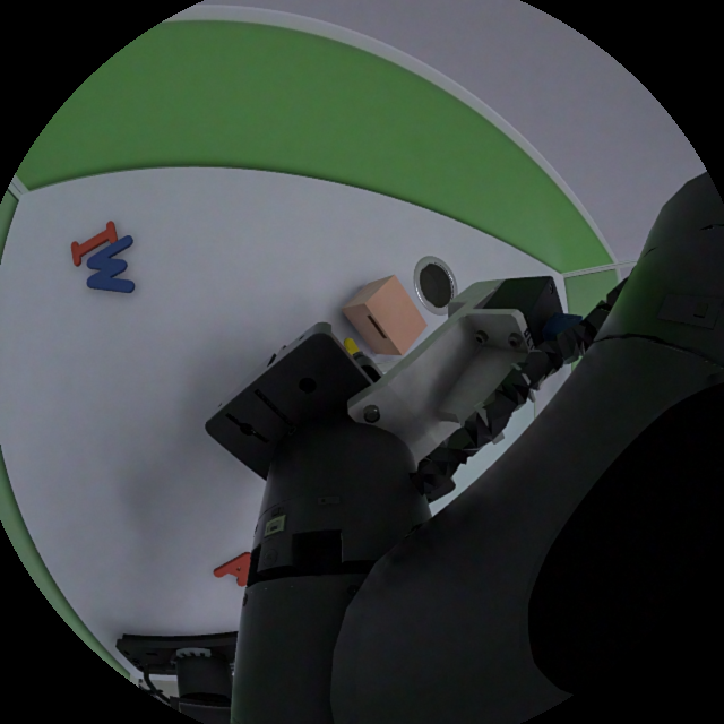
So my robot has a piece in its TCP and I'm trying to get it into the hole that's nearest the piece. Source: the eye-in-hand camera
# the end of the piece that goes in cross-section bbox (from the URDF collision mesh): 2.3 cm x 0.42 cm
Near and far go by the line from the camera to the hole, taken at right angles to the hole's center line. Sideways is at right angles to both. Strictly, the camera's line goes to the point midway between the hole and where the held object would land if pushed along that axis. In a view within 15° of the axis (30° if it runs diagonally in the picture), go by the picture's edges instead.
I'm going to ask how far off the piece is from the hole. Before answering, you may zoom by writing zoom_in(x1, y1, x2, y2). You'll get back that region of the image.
zoom_in(320, 270, 440, 390)
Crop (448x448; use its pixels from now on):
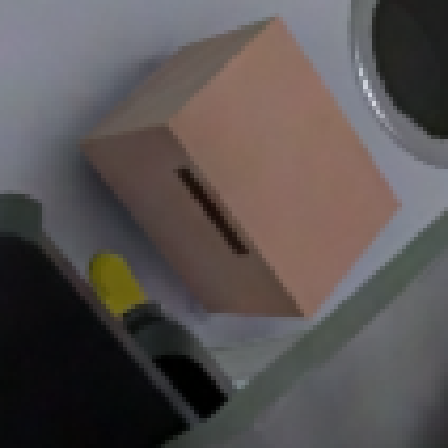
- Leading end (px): (137, 287)
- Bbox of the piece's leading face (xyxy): [108, 246, 164, 325]
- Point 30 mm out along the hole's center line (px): (120, 311)
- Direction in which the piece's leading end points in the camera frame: [0.63, -0.70, 0.35]
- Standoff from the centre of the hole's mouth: 23.7 mm
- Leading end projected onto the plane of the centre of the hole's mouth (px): (209, 210)
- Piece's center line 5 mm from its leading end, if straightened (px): (121, 304)

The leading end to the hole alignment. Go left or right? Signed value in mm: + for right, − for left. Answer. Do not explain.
+0.8

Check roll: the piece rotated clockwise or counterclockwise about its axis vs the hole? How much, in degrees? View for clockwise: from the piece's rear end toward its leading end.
Clockwise, 18 degrees

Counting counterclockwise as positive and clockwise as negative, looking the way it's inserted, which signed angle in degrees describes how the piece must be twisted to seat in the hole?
18°
